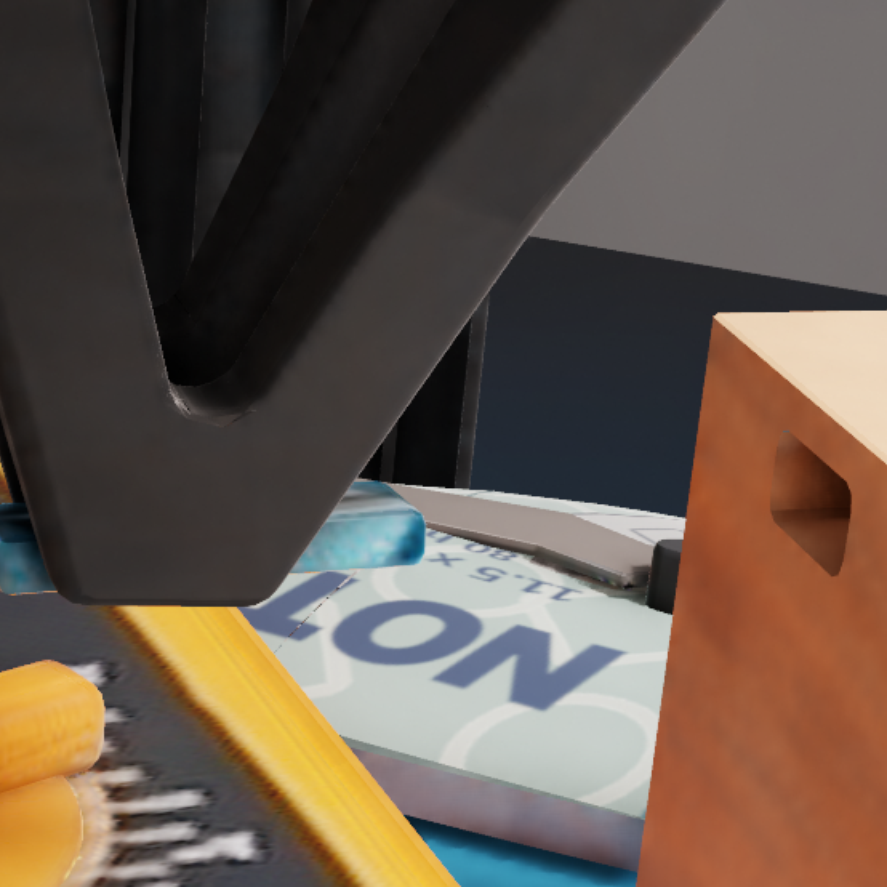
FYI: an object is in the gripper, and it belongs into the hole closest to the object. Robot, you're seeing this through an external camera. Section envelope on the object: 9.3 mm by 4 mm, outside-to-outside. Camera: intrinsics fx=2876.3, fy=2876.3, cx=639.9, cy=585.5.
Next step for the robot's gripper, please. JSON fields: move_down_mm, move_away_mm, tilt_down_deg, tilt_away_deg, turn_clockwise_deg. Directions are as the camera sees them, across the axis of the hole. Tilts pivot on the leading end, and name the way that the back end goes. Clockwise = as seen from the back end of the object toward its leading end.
{"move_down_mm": -0.1, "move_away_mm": 0.6, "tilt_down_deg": -1, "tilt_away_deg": 0, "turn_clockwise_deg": 7}

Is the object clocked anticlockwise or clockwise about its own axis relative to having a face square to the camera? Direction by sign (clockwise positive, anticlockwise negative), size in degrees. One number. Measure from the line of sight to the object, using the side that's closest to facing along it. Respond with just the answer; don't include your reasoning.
18

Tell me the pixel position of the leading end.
(407, 521)

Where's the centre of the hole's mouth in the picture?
(809, 502)

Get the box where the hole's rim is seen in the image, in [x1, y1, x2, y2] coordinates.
[770, 431, 851, 575]

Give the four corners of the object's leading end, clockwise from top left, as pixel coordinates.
(386, 476), (430, 512), (428, 569), (385, 530)

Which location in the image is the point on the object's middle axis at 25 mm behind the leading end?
(47, 545)

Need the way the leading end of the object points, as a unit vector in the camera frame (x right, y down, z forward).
[0.92, -0.07, 0.39]

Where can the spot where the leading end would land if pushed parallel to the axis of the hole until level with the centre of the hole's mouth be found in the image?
(813, 503)

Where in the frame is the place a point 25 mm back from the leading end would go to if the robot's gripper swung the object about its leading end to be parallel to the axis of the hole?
(46, 538)
